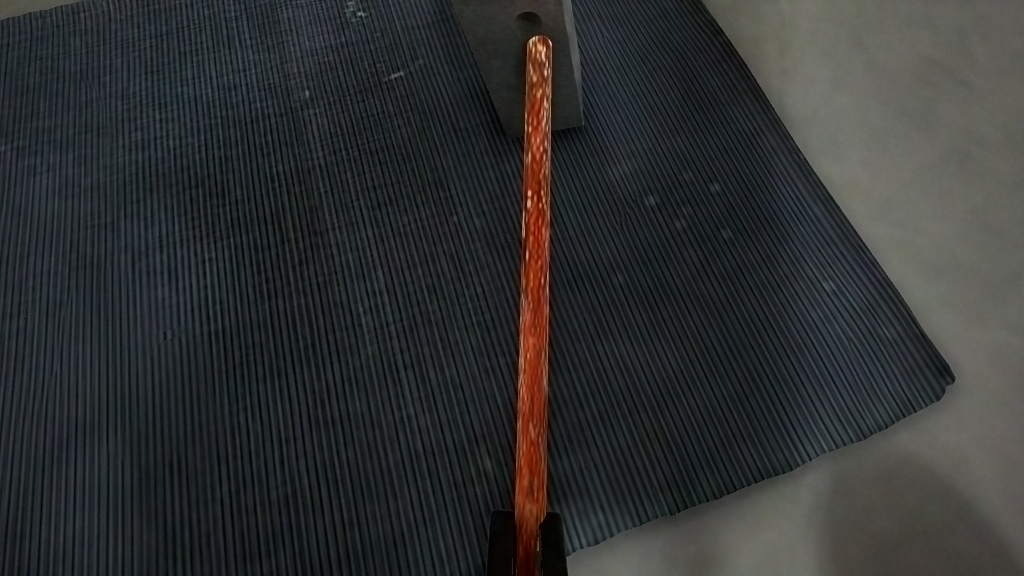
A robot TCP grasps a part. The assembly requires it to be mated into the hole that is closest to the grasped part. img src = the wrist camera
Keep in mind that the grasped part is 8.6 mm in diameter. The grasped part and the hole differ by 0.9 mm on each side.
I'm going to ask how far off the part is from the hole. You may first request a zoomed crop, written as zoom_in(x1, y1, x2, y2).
zoom_in(460, 0, 610, 150)
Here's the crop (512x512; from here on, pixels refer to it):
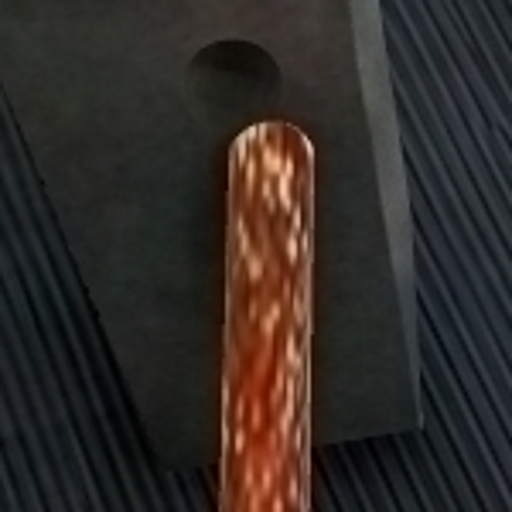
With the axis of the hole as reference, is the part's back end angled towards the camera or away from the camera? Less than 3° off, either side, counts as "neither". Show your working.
Leading end at (271, 151)
30 mm back along its center line: (266, 414)
If it were straight, that would be at (273, 386)
The difference has a component of 30.5 px away from the camera
At about 7.32 px/mm, that's 30.5 / 7.32 = 4.2 mm
Its back end leans asin(4.2 / 30) = 8° that way, so its leading end points towards the camera
=> Away
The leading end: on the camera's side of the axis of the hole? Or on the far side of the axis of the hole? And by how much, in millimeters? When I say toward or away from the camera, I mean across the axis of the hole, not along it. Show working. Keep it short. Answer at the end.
Leading end at (271, 151), hole at (231, 86)
Gap along the axis ≈ 7.0 mm
Pushed straight in, it lands at (270, 101)
Its miss has a component of 15.9 px away from the camera
Scale that way ≈ 8.7 px/mm
Offset = 15.9 / 8.7 = 1.8 mm
=> Far side, 1.8 mm
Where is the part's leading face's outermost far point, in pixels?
(270, 182)
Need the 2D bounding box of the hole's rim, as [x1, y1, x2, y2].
[181, 39, 282, 131]
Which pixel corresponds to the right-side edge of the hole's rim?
(282, 85)
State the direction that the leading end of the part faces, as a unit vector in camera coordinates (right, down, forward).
[0.03, -0.98, 0.21]
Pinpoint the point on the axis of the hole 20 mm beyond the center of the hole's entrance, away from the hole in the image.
(231, 235)
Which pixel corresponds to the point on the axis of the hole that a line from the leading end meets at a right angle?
(231, 137)
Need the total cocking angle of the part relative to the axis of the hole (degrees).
8°
